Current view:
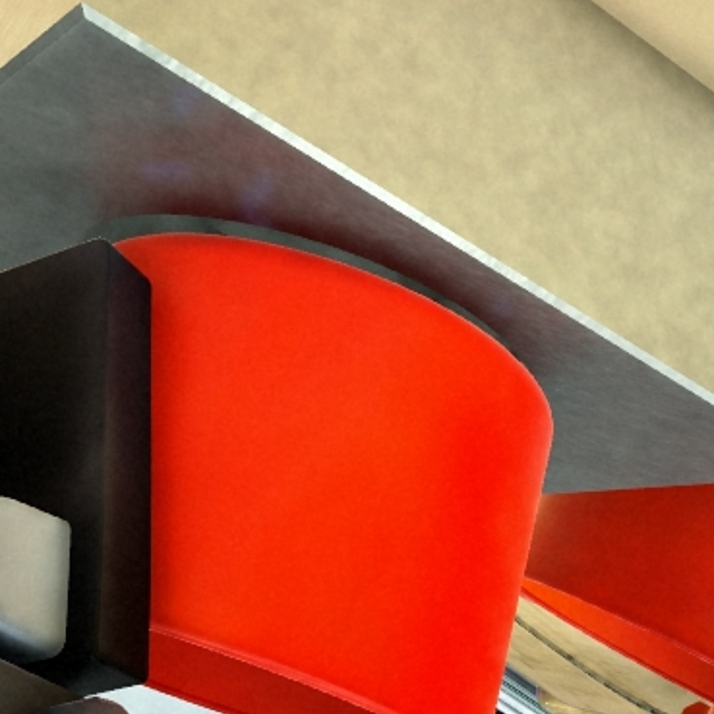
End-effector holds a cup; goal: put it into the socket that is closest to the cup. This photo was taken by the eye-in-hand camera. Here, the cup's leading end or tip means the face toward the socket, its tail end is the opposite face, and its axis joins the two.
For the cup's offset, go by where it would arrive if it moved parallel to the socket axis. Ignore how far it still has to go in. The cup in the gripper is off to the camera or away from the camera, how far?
To the camera, 9.3 mm.
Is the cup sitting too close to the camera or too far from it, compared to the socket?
Too close
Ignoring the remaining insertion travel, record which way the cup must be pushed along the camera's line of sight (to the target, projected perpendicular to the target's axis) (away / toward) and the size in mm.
Away, 9.3 mm
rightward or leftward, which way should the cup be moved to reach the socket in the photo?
leftward
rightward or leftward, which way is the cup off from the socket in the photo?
rightward
